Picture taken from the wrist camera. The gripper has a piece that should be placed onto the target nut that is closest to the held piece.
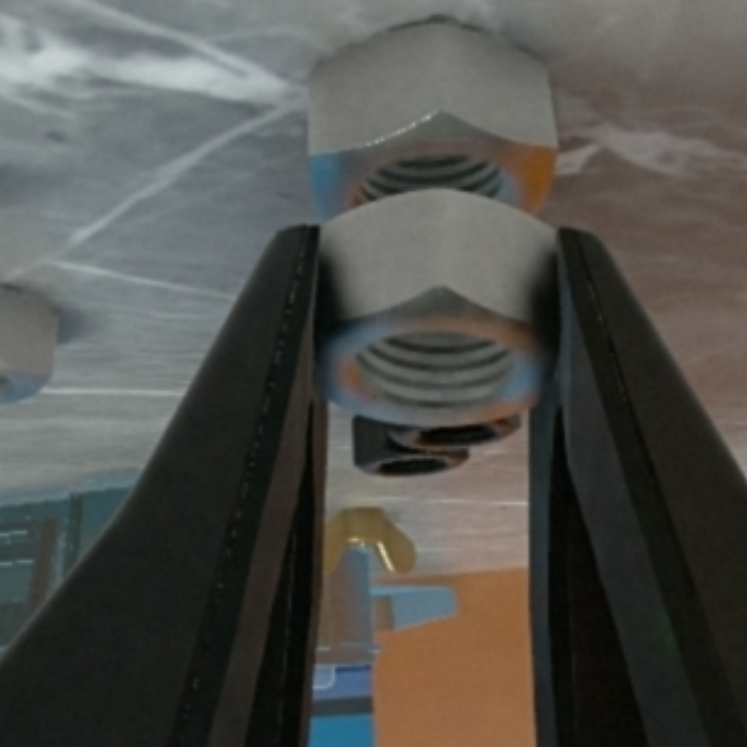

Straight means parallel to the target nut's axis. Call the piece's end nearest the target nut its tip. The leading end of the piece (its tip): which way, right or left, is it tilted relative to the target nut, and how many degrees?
Right, 4°
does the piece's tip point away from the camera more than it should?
yes
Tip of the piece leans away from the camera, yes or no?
Yes
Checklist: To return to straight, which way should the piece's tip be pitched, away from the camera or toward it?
The tip should be pitched 9° toward the camera.
